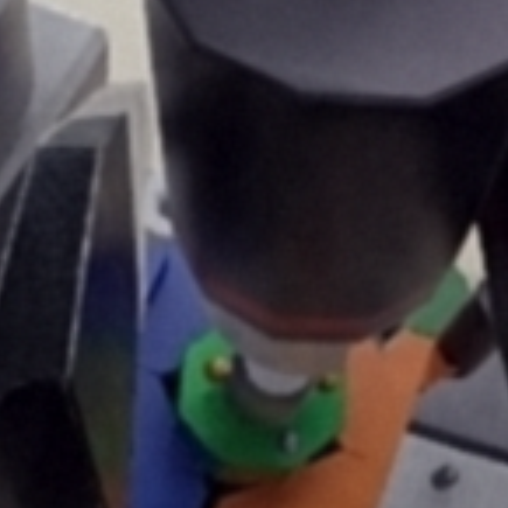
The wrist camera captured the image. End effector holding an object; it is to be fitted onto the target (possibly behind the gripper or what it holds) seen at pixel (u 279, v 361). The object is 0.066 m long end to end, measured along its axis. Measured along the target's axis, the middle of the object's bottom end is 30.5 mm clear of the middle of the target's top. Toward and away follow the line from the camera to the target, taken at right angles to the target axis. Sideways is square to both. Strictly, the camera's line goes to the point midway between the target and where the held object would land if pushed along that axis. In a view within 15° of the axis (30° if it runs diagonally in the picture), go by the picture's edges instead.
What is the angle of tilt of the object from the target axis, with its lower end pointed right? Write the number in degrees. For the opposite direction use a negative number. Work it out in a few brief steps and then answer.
Lower end at [309, 273]
50 mm back along its center line: [346, 30]
If it were straight, that would be at [412, 40]
The difference has a component of 64.3 px left
At about 11.11 px/mm, that's 64.3 / 11.11 = 5.8 mm
Its back end leans asin(5.8 / 50) = 7° that way, so its lower end points right
So: 7
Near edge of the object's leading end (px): [262, 368]
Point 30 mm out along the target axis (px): [315, 290]
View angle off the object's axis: 26 deg
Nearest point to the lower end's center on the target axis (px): [316, 289]
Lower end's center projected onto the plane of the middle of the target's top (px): [273, 348]
